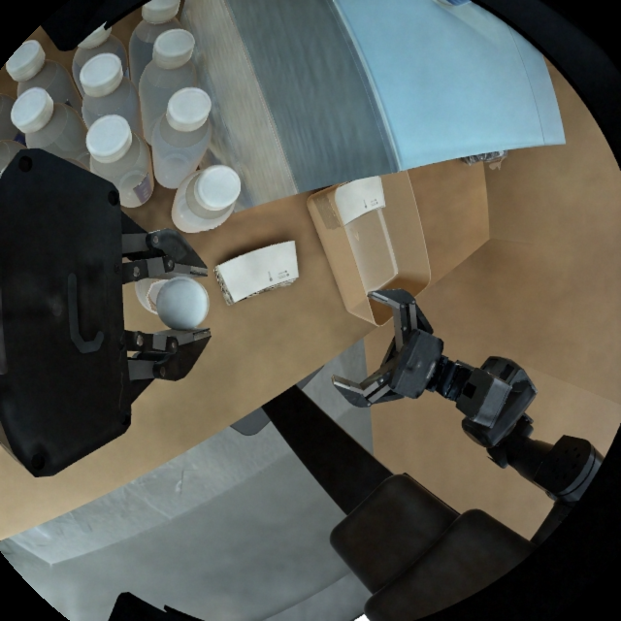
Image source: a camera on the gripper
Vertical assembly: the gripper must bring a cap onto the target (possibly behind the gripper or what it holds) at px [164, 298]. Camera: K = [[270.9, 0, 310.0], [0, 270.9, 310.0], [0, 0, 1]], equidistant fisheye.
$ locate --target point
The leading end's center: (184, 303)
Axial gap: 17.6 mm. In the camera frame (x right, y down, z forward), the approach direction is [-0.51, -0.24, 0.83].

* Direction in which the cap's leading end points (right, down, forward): [-0.33, -0.03, 0.94]
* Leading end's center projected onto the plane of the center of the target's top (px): (182, 298)

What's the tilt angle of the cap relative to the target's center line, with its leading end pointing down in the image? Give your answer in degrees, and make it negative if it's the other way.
14

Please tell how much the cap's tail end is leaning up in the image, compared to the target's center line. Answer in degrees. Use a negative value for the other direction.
14

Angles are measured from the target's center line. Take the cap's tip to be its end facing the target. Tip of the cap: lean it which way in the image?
Left
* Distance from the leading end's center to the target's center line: 13.2 mm
